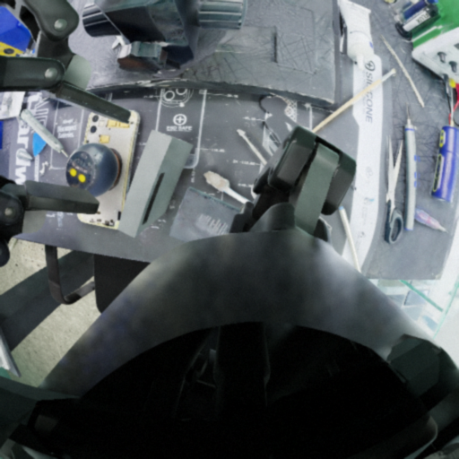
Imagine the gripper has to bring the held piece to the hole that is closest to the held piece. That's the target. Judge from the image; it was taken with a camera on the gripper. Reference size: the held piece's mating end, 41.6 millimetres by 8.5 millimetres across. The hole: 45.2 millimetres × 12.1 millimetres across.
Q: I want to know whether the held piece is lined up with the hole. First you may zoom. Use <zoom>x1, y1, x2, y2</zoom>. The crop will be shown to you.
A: <zoom>90, 130, 230, 270</zoom>
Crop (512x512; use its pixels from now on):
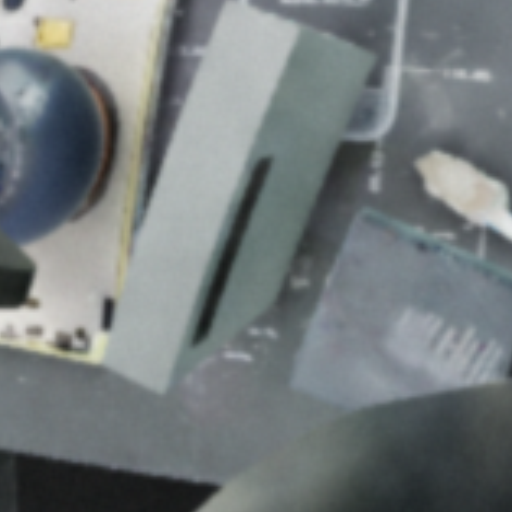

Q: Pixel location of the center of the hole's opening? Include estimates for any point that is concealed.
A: (229, 253)

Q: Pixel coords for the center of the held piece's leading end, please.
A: (320, 296)

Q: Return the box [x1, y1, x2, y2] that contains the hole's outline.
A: [191, 162, 270, 344]

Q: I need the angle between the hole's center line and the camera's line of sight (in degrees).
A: 75.5

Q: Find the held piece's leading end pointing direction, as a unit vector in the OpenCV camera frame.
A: [-0.91, -0.41, -0.12]

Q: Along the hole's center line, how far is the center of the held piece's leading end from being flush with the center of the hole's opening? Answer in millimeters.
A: 26.9 mm

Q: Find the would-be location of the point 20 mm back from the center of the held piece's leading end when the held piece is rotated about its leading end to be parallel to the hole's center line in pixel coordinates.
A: (406, 336)

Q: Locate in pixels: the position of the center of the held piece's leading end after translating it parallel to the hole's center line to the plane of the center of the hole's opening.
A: (209, 245)

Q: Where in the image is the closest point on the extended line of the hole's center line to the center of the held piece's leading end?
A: (330, 299)

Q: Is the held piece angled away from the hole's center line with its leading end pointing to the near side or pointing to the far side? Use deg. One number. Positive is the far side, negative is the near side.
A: -0.5

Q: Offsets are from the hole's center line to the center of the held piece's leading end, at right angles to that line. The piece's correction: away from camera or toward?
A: Away from the camera.
